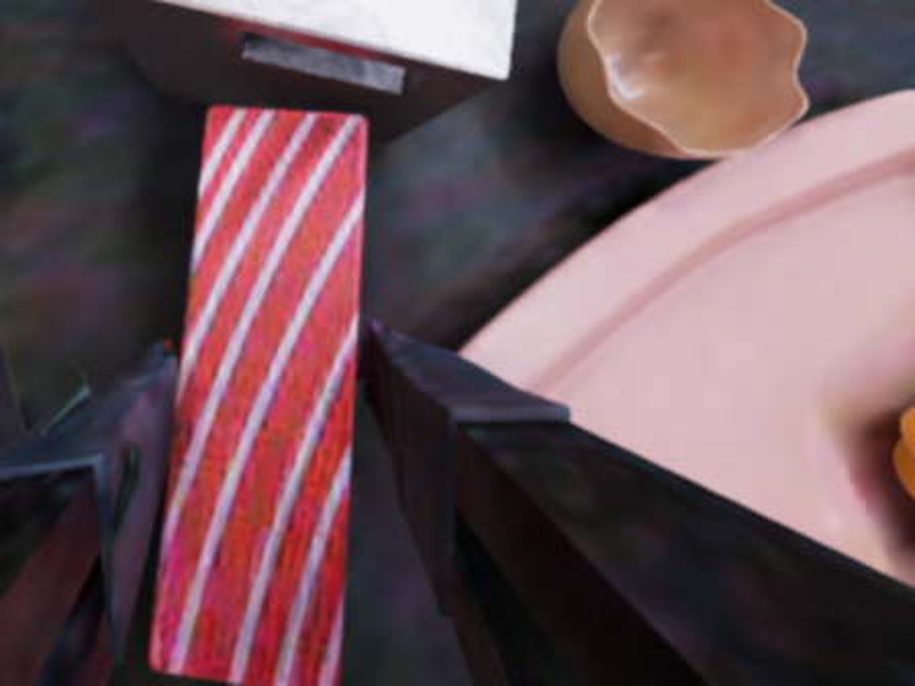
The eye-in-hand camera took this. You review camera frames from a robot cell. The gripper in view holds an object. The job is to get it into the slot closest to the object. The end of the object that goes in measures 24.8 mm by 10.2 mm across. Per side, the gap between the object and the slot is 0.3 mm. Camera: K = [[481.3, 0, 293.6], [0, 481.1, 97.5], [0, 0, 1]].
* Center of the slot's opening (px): (327,64)
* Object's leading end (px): (289,113)
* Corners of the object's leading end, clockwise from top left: (206,103), (368,114), (363,122), (220,112)
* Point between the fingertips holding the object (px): (268,341)
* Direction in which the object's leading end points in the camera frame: [0.08, -0.98, 0.16]
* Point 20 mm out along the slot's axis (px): (298,208)
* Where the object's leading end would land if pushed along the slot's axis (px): (295,83)

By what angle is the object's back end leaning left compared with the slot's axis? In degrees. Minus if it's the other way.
-7.8

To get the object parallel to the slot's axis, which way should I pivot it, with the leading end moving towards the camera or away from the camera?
Away

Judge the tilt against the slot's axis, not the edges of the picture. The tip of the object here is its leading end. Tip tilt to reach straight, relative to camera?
5.2° away from the camera.

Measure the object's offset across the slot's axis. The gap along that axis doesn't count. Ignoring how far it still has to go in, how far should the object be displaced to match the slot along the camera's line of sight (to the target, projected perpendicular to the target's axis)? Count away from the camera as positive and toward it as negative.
-12 mm

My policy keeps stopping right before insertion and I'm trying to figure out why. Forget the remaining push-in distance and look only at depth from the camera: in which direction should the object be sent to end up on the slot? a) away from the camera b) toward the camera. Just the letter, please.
b

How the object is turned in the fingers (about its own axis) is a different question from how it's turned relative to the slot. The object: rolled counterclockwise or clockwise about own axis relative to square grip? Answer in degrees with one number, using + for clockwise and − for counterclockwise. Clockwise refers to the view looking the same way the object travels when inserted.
-6.5

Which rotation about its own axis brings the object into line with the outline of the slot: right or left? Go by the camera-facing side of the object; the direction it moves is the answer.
Right

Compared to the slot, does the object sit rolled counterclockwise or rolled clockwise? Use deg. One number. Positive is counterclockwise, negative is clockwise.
7.4

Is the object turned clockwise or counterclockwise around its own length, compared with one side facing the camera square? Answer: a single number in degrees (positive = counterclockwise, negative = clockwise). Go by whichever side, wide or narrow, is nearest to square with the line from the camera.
4.7
